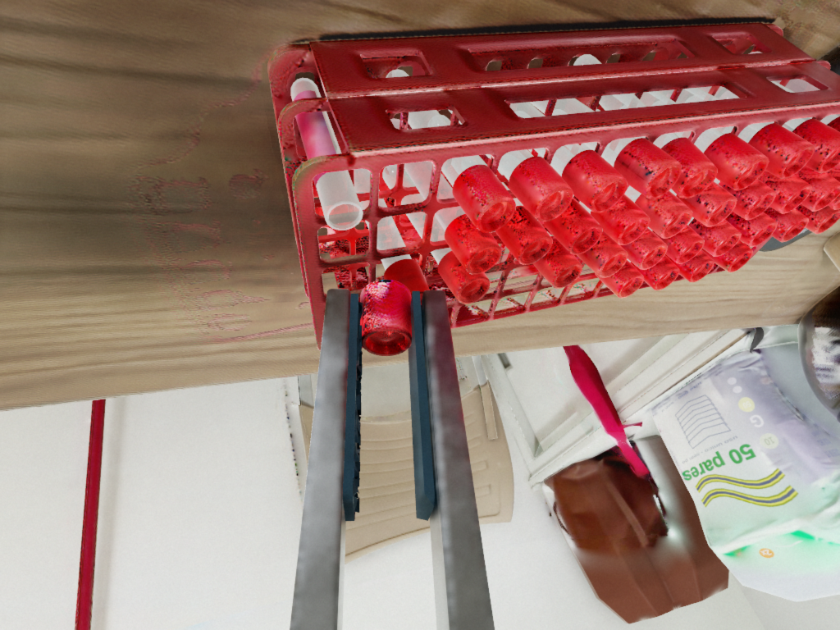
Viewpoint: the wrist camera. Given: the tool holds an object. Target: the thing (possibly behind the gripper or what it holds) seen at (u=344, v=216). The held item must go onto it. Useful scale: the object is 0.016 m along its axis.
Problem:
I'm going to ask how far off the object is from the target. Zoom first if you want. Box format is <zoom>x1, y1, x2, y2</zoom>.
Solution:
<zoom>280, 150, 500, 370</zoom>
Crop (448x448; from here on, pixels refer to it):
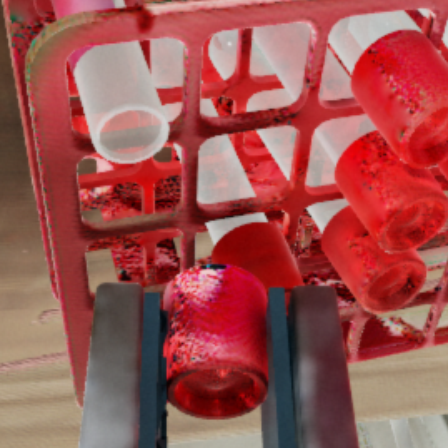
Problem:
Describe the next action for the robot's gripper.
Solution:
Swing the object's tail end 14° to the right and 4° further from the camera, pivoting on its leading end. Shift the object 4.2 mm to the left and 10.5 mm nearer to the camera. Then push it straight on.
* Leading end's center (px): (215, 296)
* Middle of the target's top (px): (131, 135)
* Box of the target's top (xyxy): [92, 104, 170, 165]
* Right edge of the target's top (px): (169, 124)
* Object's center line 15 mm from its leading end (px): (217, 385)
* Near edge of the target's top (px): (121, 106)
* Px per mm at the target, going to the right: 6.9
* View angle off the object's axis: 50°
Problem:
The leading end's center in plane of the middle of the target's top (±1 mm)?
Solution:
No
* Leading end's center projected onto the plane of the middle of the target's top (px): (174, 176)
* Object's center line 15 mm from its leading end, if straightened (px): (245, 383)
